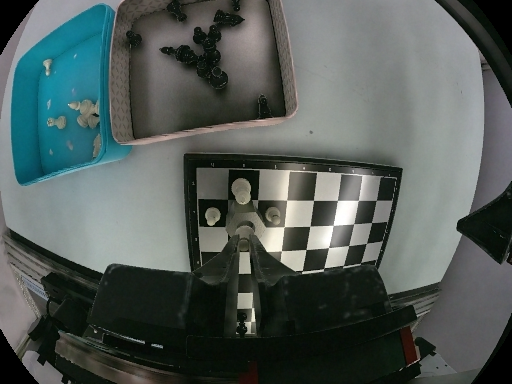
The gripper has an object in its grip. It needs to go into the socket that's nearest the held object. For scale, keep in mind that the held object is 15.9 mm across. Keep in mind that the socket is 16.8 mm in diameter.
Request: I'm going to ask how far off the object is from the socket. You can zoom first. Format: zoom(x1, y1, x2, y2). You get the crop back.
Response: zoom(210, 180, 310, 280)
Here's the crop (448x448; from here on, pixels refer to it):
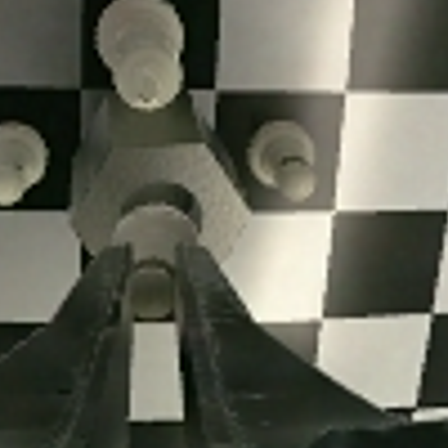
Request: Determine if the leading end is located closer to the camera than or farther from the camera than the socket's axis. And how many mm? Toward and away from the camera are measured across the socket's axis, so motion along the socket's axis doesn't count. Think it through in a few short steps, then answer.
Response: Leading end at (157, 245), socket at (161, 220)
Gap along the axis ≈ 18.1 mm
Pushed straight in, it lands at (151, 205)
Its miss has a component of 16.7 px closer to the camera
Scale that way ≈ 4.58 px/mm
Offset = 16.7 / 4.58 = 3.6 mm
So: closer, 3.6 mm
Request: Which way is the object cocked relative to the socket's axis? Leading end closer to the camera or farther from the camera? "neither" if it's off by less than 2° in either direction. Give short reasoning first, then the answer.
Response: If it were straight, the object would be seen about 26° from end-on
It's seen about 22° from end-on
Its back end leans 26 - 22 = 4° closer to the camera, so its leading end points farther from the camera
So: farther
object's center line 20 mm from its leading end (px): (150, 292)
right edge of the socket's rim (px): (203, 213)
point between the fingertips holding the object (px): (150, 240)
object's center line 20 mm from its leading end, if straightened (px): (165, 300)
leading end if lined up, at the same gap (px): (168, 261)
